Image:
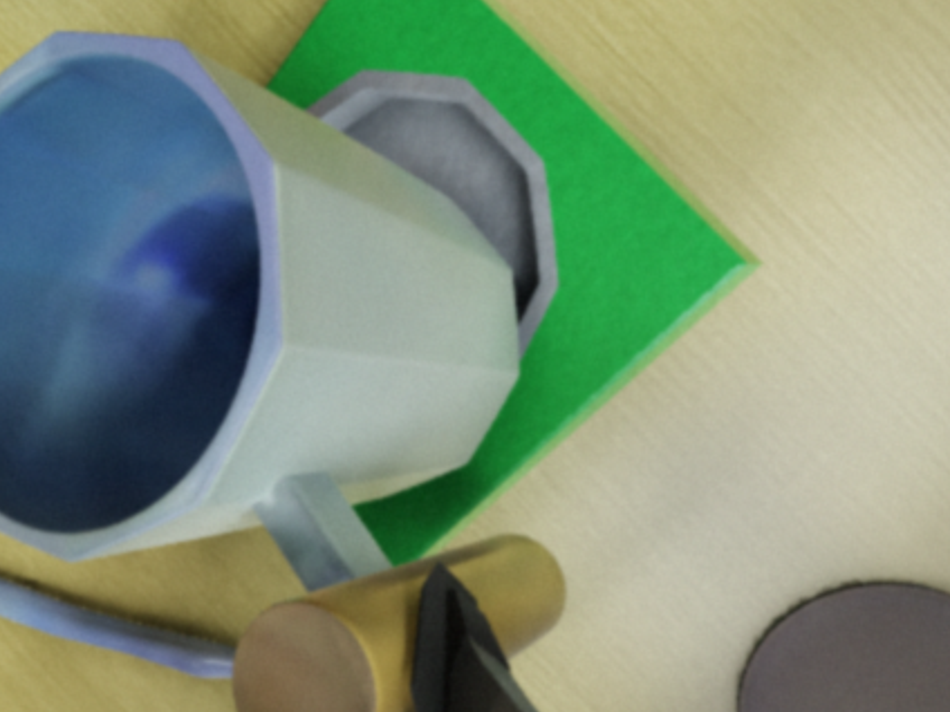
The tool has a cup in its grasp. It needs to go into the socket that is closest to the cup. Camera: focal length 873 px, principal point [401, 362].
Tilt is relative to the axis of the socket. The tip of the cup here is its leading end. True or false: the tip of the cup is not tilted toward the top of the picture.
True

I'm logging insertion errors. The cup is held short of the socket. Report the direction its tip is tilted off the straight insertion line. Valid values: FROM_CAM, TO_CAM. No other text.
FROM_CAM

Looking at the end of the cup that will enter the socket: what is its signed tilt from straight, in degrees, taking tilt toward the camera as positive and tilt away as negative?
-3°

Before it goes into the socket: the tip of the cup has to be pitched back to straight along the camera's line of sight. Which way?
Toward the lens

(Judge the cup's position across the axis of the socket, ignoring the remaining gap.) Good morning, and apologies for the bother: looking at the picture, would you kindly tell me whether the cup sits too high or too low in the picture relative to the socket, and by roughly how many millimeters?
Too low, by 22.5 mm
